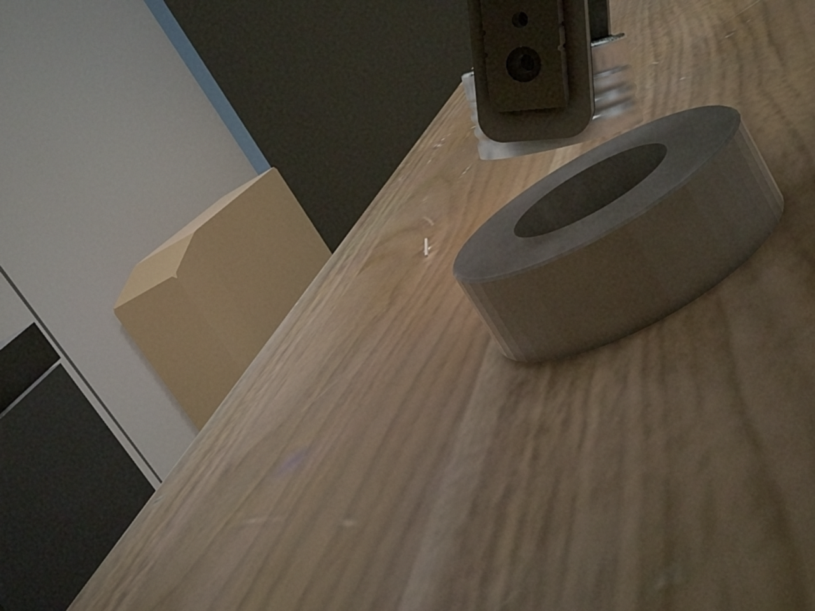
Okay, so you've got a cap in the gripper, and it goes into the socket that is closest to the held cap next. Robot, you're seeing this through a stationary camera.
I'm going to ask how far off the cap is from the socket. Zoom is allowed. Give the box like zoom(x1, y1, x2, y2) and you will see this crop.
zoom(460, 0, 750, 290)
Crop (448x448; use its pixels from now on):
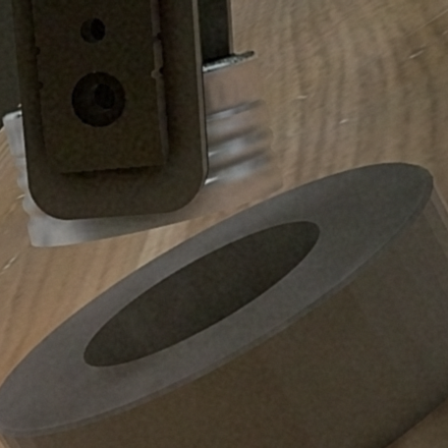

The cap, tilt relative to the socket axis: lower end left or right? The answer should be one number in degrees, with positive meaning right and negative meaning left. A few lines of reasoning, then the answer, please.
Lower end at (155, 214)
10 mm back along its center line: (140, 142)
If it were straight, that would be at (120, 151)
The difference has a component of 22.2 px right
At about 7.46 px/mm, that's 22.2 / 7.46 = 3.0 mm
Its tail end leans asin(3.0 / 10) = 17° that way, so its lower end points left
Final answer: -17

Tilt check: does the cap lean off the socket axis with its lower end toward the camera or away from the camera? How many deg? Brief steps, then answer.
If it were straight, the cap would be seen about 79° from end-on
It's seen about 84° from end-on
Its tail end leans 84 - 79 = 5° away from the camera, so its lower end points toward the camera
Final answer: 5° toward

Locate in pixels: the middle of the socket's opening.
(198, 292)

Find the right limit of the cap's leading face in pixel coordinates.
(282, 184)

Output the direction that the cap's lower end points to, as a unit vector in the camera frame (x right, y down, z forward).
[0.24, 0.95, 0.21]

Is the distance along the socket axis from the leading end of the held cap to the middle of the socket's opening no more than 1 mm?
no

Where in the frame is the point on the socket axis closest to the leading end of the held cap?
(154, 214)

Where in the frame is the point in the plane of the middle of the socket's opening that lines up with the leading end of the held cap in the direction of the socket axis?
(200, 292)
